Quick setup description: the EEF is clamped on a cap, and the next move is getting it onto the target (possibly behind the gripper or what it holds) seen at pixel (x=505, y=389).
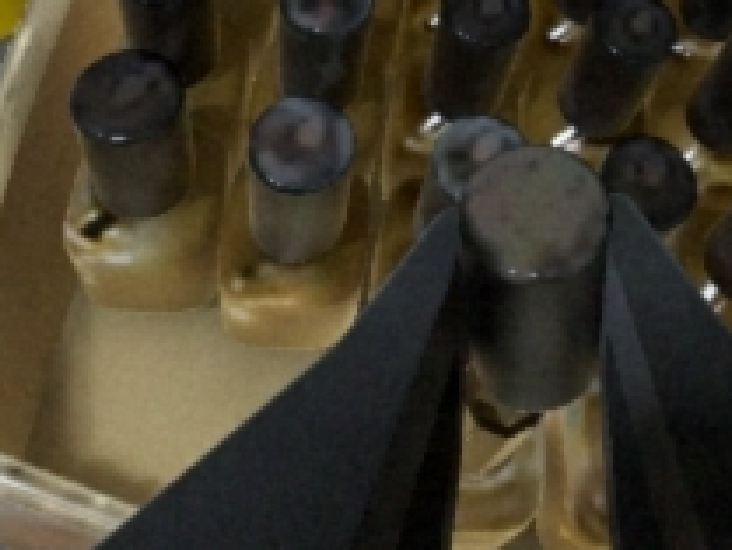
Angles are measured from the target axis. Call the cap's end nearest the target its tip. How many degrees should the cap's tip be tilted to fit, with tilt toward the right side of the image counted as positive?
-12.2°

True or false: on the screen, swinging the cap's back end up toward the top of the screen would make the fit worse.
True
